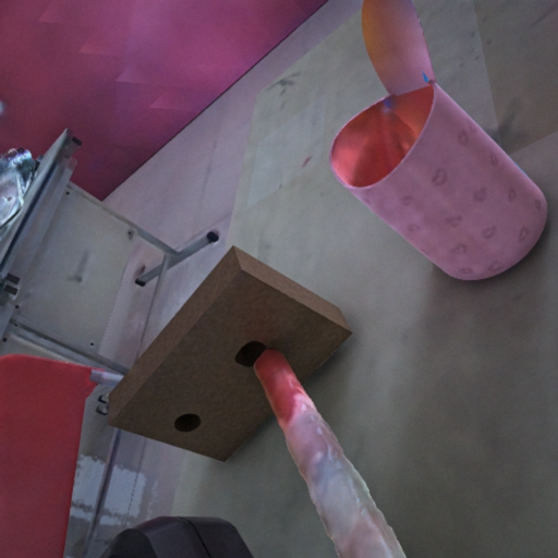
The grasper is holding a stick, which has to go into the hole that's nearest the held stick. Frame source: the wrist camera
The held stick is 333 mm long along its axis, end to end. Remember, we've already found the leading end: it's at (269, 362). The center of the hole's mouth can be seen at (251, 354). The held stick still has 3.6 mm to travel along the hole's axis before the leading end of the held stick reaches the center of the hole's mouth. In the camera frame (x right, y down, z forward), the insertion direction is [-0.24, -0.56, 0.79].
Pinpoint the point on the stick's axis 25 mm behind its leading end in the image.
(280, 383)

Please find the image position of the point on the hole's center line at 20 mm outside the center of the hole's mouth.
(258, 377)

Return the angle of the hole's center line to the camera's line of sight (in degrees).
44

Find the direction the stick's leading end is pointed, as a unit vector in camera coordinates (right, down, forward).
[-0.27, -0.35, 0.90]

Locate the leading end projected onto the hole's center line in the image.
(252, 358)

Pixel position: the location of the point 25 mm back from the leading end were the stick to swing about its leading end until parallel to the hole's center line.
(279, 392)

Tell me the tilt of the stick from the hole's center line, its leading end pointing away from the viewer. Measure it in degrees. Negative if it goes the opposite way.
12

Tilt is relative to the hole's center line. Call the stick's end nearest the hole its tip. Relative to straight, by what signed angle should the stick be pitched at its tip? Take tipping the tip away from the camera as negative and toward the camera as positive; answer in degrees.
+12°

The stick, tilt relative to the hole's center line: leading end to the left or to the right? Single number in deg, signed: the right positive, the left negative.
-5

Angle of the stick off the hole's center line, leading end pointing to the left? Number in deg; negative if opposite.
5

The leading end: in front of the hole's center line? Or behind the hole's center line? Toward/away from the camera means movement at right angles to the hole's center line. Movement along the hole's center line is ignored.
behind

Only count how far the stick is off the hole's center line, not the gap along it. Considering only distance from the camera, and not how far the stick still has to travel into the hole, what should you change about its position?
Move it closer to the camera

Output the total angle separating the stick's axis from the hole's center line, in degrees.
13
